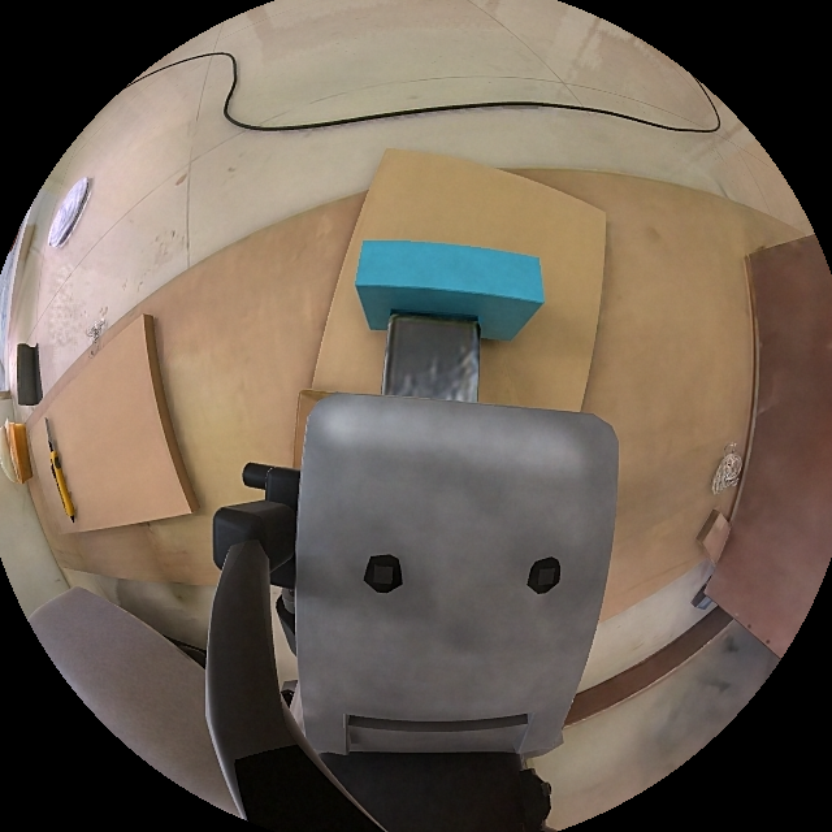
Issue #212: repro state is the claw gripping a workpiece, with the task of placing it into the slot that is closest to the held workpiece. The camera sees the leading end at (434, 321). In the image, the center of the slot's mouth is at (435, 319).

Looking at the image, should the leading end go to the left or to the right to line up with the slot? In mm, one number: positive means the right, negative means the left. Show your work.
Leading end at (434, 321), slot at (435, 319)
Gap along the axis ≈ 3.4 mm
Pushed straight in, it lands at (435, 316)
Its miss has a component of 0.3 px to the left
Scale that way ≈ 1.51 px/mm
Offset = 0.3 / 1.51 = 0.2 mm
So: 0.2

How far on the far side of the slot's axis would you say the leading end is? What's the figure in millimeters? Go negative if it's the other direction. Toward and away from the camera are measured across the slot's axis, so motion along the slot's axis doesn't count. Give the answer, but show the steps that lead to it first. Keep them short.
Leading end at (434, 321), slot at (435, 319)
Gap along the axis ≈ 3.4 mm
Pushed straight in, it lands at (435, 316)
Its miss has a component of 2.5 px nearer to the camera
Scale that way ≈ 0.65 px/mm
Offset = 2.5 / 0.65 = 3.8 mm
So: -3.8

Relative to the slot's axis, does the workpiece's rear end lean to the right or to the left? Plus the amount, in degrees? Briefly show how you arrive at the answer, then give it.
Leading end at (434, 321)
30 mm back along its center line: (431, 365)
If it were straight, that would be at (432, 364)
The difference has a component of 0.7 px to the left
At about 1.59 px/mm, that's 0.7 / 1.59 = 0.4 mm
Its rear end leans asin(0.4 / 30) = 1° that way, so its leading end points to the right
So: left, 1°

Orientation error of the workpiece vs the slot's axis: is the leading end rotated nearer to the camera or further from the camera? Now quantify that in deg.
nearer, 3°

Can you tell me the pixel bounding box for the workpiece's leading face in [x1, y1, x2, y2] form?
[390, 313, 479, 330]

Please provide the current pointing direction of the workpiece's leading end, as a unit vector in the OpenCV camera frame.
[0.08, -0.99, 0.07]

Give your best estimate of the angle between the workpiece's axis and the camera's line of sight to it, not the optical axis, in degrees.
68°

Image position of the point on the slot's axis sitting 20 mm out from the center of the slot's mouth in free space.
(433, 346)
